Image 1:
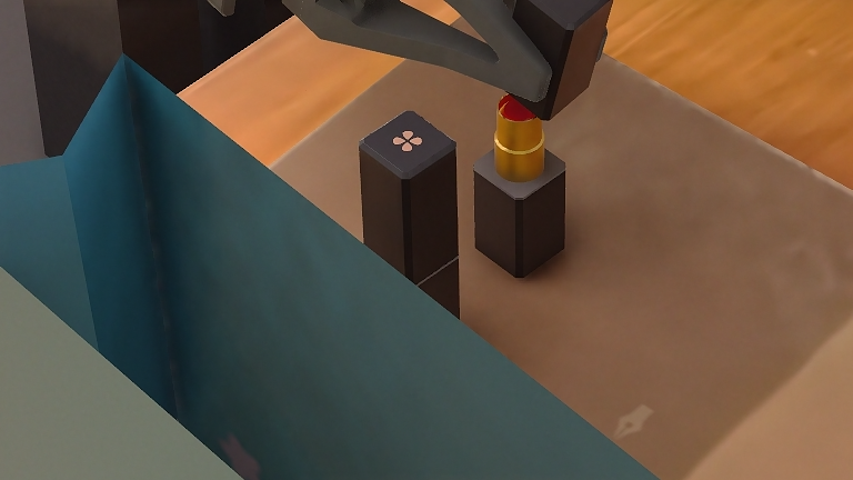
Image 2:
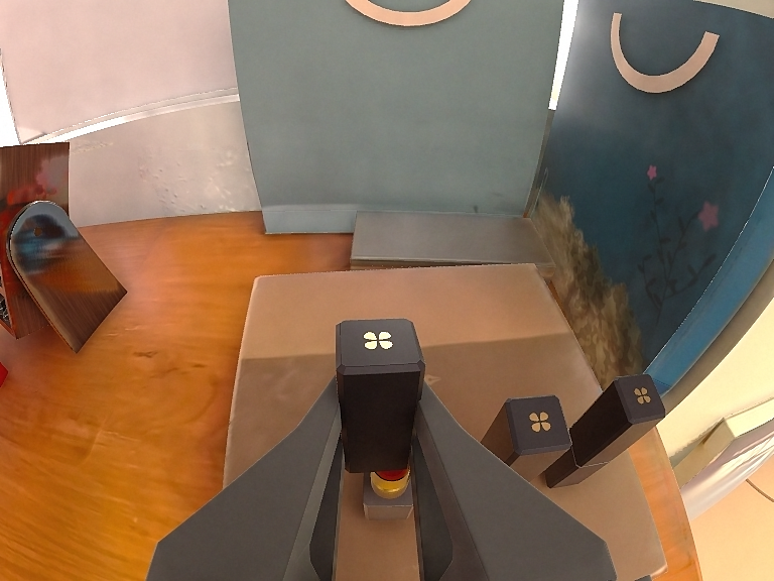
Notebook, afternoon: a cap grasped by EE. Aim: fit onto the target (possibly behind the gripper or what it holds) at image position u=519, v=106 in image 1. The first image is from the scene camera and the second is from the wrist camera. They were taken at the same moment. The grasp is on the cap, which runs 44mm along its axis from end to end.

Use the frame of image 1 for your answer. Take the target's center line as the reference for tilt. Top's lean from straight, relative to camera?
10.2° toward the camera.
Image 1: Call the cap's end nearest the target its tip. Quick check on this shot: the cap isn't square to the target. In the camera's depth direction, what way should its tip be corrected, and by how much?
Toward the camera, 10.2°
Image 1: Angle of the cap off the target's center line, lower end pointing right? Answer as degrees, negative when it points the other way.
-8.9
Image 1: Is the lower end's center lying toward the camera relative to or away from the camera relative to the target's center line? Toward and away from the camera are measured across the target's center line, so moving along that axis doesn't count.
away
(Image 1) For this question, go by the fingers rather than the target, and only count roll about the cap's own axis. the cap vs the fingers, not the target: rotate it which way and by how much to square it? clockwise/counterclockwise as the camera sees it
clockwise, 5.2°
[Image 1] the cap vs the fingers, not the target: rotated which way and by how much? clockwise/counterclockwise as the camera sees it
counterclockwise, 5.2°
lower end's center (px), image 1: [542, 82]
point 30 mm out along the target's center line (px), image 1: [519, 29]
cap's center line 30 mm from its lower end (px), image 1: [559, 18]
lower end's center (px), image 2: [375, 445]
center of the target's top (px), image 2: [391, 463]
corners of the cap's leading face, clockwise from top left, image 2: [342, 422], [402, 419], [412, 468], [344, 473]
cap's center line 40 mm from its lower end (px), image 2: [377, 352]
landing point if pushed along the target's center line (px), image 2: [375, 454]
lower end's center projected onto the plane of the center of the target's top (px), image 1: [541, 103]
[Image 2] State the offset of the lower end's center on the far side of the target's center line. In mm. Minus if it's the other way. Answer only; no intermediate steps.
3.3
